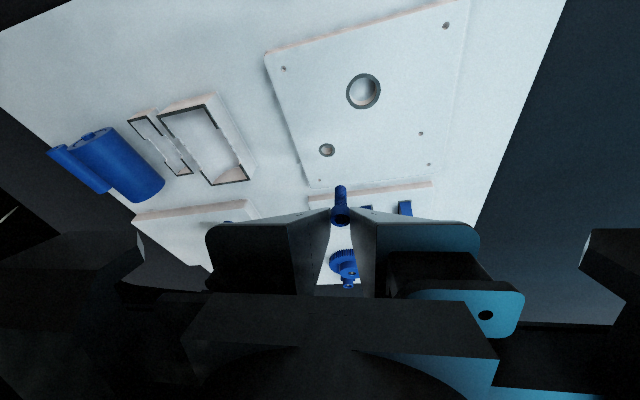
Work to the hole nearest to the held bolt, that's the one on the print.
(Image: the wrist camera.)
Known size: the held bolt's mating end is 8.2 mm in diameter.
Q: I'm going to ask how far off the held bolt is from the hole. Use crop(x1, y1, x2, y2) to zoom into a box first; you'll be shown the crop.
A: crop(280, 130, 400, 250)
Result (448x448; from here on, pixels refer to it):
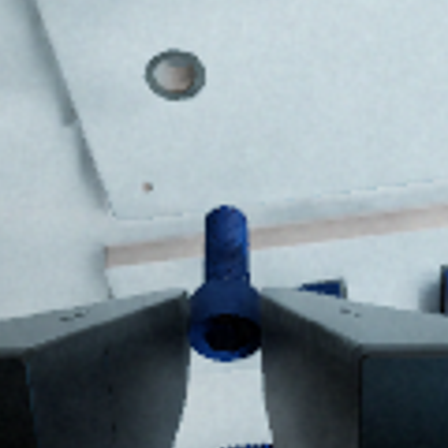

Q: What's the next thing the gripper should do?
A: Move the held bolt 11.3 mm to the left and 8.5 mm toward the viewer. Then guide it straight in.

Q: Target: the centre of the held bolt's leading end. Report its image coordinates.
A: (226, 221)

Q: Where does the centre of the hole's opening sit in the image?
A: (175, 75)

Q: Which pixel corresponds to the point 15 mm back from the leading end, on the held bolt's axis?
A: (226, 279)

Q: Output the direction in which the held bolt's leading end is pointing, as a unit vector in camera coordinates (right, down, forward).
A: [0.07, -0.71, 0.70]

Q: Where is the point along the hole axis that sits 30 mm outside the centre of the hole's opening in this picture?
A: (167, 166)

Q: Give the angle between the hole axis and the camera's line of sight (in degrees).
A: 33

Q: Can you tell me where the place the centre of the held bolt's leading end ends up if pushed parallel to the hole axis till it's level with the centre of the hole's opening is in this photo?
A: (226, 111)

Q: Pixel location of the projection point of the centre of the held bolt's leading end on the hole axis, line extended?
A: (166, 184)
